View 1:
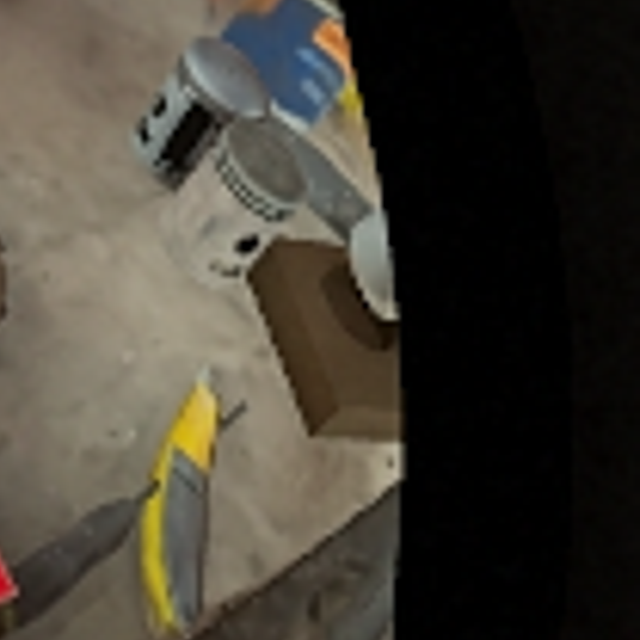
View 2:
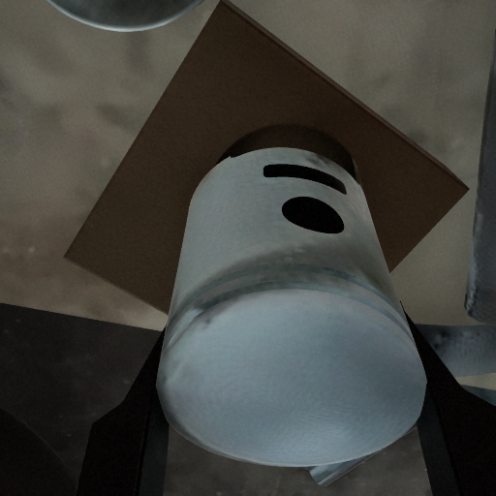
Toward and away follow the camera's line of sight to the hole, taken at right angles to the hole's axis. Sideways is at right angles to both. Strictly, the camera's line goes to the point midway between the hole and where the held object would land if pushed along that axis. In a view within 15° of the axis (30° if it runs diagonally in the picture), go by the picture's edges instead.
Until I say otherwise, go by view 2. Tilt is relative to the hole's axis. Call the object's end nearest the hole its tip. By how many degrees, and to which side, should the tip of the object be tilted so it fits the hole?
2° to the left
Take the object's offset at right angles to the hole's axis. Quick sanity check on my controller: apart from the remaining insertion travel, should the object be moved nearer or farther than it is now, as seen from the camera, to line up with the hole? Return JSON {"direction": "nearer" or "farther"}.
{"direction": "farther"}
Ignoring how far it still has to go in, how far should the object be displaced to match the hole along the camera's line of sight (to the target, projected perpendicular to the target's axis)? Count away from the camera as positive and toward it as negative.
+4 mm
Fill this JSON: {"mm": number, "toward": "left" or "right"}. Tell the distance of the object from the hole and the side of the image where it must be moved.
{"mm": 3, "toward": "right"}
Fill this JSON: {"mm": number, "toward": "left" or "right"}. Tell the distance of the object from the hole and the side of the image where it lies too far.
{"mm": 3, "toward": "left"}
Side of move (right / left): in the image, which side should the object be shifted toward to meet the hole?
Right
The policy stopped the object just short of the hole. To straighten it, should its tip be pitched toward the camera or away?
Its tip should be pitched away from the camera.
